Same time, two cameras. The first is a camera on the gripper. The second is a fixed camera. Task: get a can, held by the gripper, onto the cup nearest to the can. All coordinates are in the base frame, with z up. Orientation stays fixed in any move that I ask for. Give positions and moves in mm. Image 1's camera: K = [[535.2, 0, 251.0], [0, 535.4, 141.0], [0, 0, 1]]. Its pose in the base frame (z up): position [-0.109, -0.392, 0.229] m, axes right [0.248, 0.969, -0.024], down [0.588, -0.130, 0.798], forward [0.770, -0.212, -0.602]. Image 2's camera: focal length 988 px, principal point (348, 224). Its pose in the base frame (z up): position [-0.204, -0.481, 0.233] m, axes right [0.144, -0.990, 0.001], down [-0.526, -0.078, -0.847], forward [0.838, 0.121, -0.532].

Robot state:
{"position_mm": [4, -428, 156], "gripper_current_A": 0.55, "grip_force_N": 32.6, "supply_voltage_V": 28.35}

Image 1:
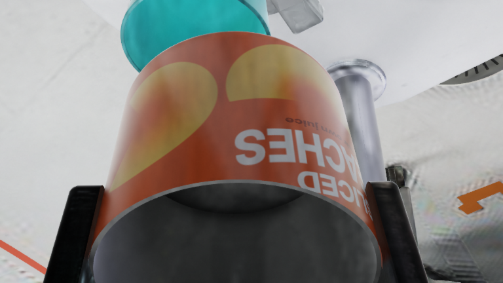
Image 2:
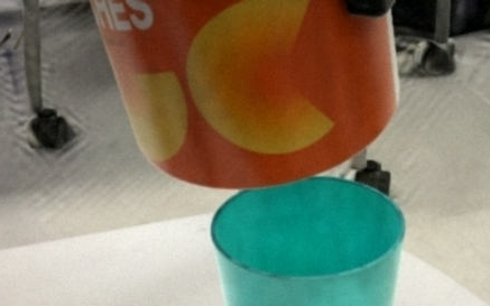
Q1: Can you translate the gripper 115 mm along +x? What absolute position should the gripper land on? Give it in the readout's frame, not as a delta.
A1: [119, -428, 156]
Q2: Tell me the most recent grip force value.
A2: 32.6 N
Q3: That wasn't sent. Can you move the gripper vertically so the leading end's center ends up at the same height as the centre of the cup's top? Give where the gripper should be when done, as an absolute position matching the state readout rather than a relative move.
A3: [4, -428, 129]
